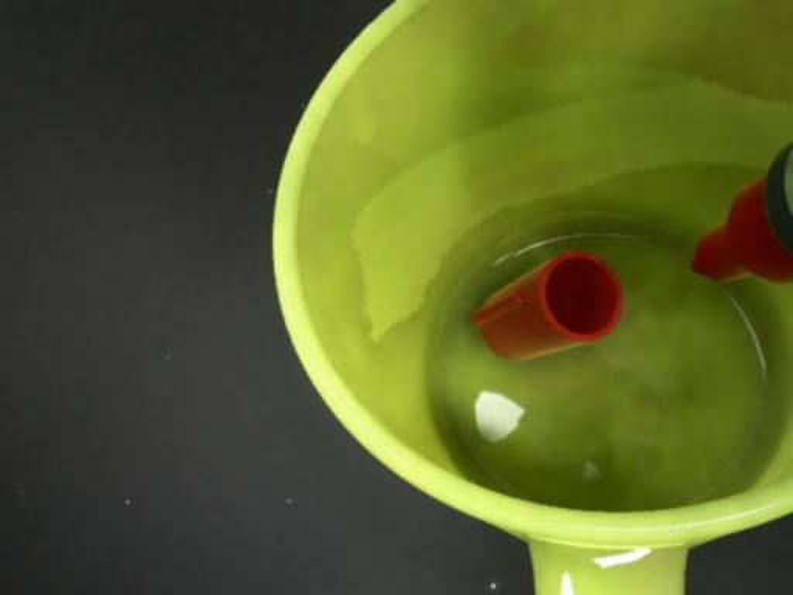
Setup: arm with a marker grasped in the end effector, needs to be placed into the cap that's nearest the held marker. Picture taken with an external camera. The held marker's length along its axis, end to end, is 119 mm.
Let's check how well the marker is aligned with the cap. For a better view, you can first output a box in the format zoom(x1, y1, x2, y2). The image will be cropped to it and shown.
zoom(403, 90, 793, 480)
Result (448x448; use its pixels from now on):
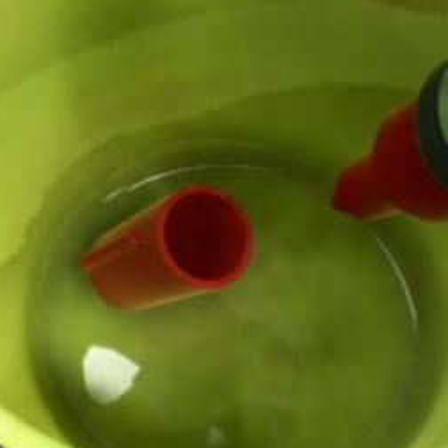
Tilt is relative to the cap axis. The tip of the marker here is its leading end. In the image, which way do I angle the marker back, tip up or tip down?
Tip up
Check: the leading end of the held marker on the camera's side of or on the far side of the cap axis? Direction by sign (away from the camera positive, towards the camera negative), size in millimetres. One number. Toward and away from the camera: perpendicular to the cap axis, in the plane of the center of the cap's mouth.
1.3
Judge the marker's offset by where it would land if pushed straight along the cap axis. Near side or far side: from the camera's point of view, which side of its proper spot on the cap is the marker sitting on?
Far side
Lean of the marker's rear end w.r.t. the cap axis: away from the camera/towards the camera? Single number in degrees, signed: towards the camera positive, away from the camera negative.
3
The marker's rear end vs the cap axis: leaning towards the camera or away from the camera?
towards
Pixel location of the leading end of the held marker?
(333, 204)
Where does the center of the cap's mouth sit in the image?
(205, 235)
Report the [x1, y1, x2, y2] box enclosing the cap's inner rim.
[164, 192, 246, 280]
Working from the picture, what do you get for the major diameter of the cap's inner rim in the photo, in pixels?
91 px
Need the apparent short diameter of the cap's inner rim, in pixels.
79 px
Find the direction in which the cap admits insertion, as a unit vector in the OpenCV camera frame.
[-0.25, 0.21, 0.95]
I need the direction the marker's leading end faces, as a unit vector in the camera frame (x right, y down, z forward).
[-0.20, 0.22, 0.95]
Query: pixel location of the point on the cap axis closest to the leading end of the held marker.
(317, 188)
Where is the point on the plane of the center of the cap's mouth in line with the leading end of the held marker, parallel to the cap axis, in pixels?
(218, 248)
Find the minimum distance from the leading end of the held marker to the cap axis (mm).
3.1 mm
